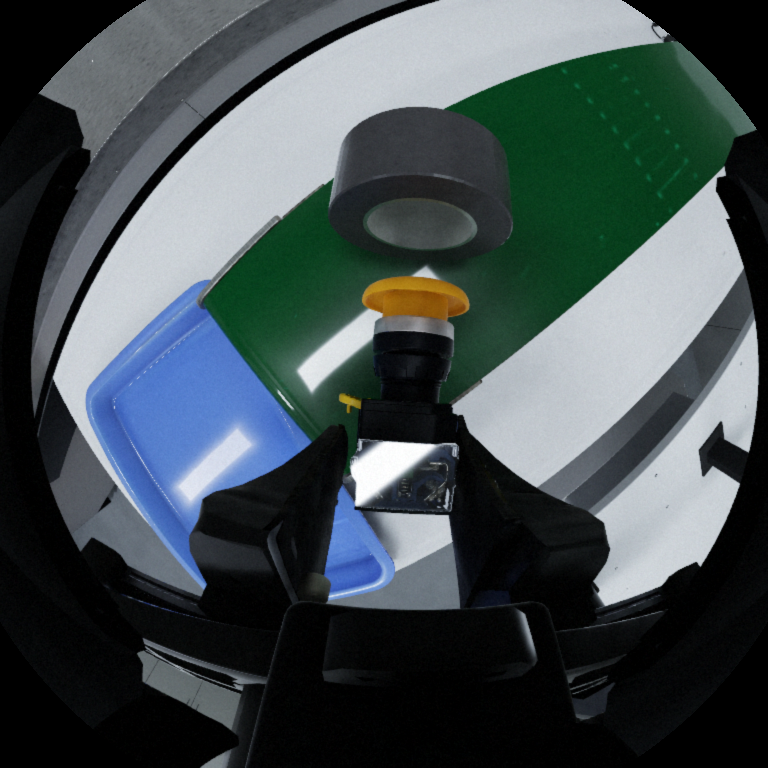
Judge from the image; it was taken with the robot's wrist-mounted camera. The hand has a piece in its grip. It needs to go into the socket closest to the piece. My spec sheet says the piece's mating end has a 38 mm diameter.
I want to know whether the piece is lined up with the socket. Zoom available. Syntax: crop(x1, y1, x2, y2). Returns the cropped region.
crop(160, 110, 580, 530)
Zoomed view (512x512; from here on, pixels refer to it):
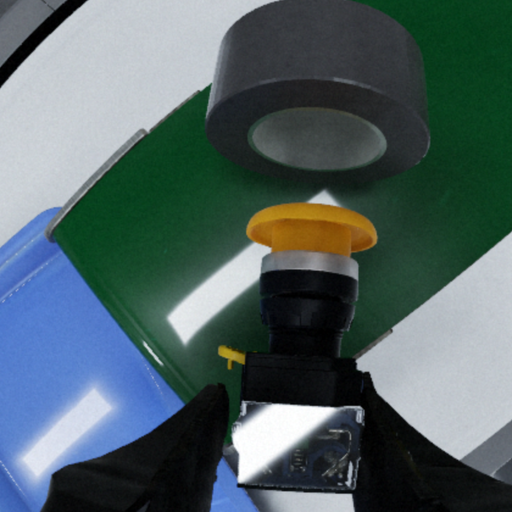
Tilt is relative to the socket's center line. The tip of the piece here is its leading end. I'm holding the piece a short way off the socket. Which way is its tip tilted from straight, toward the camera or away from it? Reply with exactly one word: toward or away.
away
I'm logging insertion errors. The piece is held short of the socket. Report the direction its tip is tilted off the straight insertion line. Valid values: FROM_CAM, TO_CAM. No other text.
FROM_CAM
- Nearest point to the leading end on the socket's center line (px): (312, 217)
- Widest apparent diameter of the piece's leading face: 120 px
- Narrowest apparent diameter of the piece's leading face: 39 px
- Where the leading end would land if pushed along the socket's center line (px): (316, 149)
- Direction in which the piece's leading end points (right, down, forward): [0.07, -1.00, 0.03]
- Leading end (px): (312, 220)
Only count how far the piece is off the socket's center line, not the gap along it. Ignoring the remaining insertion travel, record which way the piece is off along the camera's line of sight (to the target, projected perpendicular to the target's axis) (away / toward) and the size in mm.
Away, 3.6 mm
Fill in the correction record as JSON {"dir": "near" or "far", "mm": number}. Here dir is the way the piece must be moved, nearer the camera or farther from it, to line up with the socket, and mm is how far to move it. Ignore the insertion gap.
{"dir": "near", "mm": 3.6}
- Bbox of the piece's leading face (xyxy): [252, 198, 372, 237]
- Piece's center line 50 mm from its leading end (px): (301, 392)
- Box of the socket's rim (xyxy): [252, 110, 381, 169]
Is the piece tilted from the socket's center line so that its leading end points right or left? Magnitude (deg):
Left, 1°
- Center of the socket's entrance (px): (316, 144)
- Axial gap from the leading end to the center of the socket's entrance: 23.8 mm
